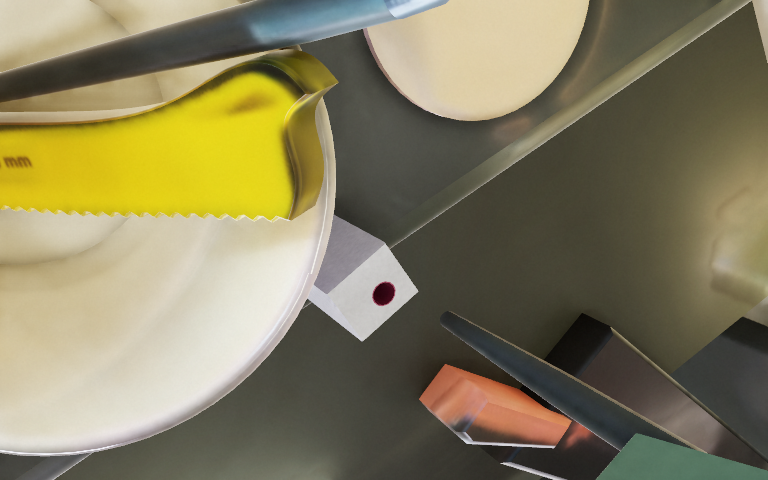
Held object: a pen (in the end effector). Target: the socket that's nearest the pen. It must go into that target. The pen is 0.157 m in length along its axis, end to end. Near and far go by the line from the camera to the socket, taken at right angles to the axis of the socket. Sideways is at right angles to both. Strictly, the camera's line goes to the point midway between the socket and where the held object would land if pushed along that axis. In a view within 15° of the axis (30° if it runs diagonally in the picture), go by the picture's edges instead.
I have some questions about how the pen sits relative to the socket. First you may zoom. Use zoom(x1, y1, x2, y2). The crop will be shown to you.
zoom(340, 250, 530, 440)
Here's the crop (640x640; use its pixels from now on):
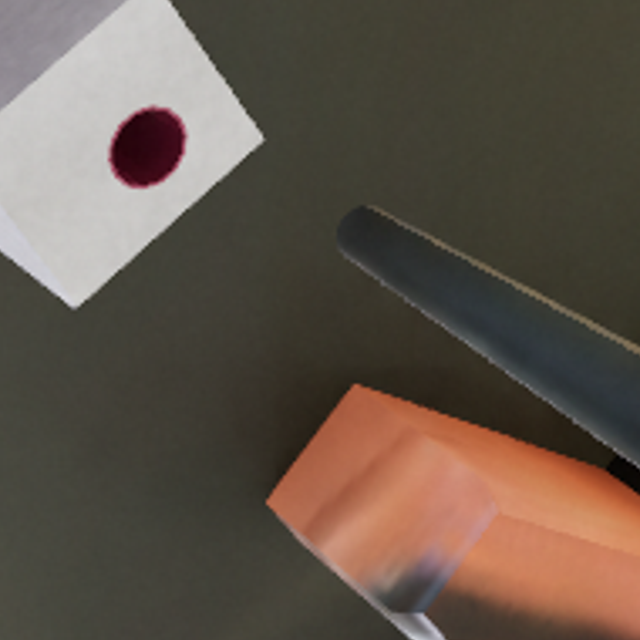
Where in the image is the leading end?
x=355, y=228
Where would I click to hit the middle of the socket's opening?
x=148, y=147
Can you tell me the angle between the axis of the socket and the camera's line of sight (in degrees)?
32.6
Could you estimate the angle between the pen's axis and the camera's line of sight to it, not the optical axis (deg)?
32.9
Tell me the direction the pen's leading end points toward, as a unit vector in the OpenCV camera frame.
[-0.40, -0.21, 0.89]
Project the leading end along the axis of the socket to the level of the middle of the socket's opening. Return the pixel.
x=197, y=130
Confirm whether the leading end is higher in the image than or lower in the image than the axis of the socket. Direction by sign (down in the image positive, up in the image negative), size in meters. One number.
-0.003
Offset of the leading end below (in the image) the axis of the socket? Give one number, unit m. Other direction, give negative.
-0.003
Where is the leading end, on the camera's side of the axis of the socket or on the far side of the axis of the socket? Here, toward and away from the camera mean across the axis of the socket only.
far side
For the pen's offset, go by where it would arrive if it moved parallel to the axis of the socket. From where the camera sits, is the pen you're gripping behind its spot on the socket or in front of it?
Behind
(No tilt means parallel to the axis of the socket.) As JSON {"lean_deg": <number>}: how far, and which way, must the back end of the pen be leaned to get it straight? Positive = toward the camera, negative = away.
{"lean_deg": -3.7}
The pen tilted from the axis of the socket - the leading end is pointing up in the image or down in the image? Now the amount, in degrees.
0.1° up
